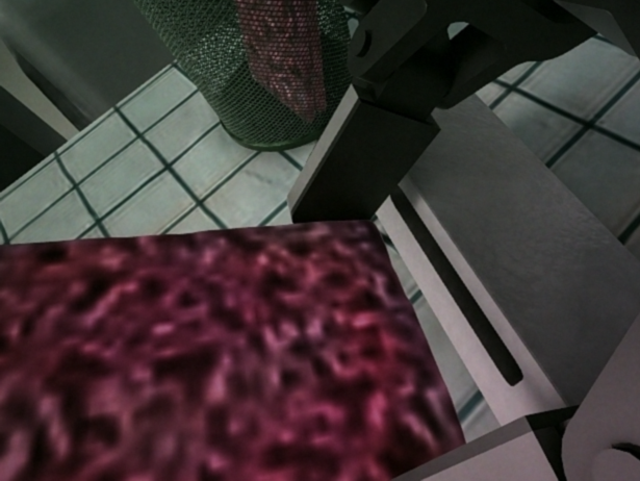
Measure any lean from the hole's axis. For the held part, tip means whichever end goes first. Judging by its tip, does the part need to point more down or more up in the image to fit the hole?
up

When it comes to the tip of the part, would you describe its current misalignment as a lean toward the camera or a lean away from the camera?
Toward

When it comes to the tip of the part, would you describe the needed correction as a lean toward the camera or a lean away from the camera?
Away

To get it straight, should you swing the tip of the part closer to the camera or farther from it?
farther

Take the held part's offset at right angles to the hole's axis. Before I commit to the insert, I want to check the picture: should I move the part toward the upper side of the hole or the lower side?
Move it toward the upper side in the picture.

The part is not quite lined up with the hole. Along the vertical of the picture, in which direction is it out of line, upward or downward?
Downward

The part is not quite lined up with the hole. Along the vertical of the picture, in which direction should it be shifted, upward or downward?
Upward

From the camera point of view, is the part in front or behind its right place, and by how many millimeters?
In front, 5.7 mm
